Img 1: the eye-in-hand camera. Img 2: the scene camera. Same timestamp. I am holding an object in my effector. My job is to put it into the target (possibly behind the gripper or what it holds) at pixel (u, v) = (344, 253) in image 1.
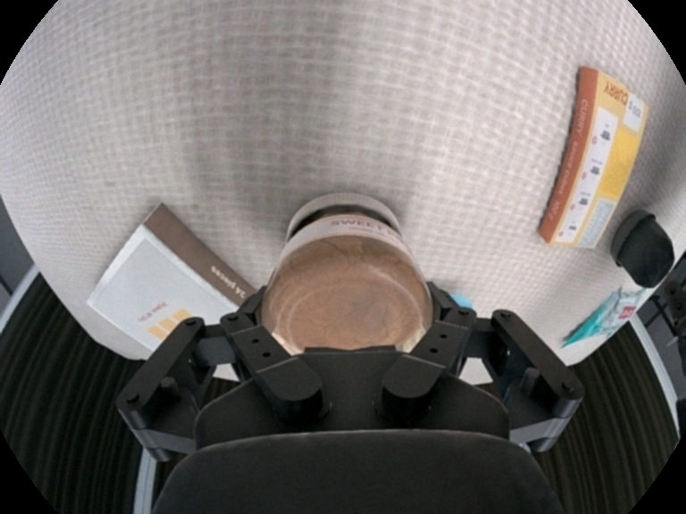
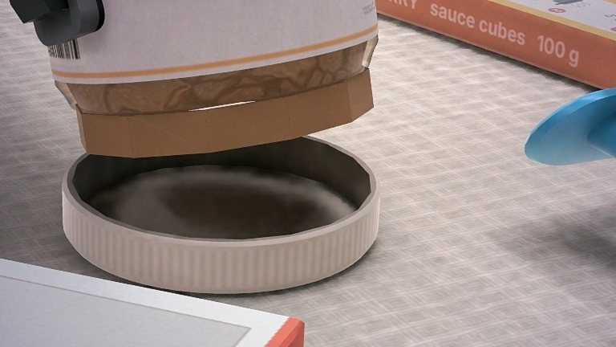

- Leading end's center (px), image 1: (346, 267)
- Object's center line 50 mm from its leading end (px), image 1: (347, 316)
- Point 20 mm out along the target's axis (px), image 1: (344, 273)
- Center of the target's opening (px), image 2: (222, 178)
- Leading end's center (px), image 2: (226, 125)
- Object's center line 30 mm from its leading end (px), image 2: (210, 9)
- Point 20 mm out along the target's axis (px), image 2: (224, 105)
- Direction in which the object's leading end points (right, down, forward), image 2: [0.13, 0.97, 0.19]
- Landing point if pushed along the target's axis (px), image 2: (225, 177)
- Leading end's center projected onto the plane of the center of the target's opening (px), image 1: (345, 252)
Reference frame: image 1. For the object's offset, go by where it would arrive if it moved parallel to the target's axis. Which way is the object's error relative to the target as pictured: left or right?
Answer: Right
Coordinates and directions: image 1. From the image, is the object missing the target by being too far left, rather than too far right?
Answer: No
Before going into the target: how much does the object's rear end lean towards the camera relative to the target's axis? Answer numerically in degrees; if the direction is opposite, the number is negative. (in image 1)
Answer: 15
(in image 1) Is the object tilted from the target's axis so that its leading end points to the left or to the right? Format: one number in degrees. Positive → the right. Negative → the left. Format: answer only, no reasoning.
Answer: 0
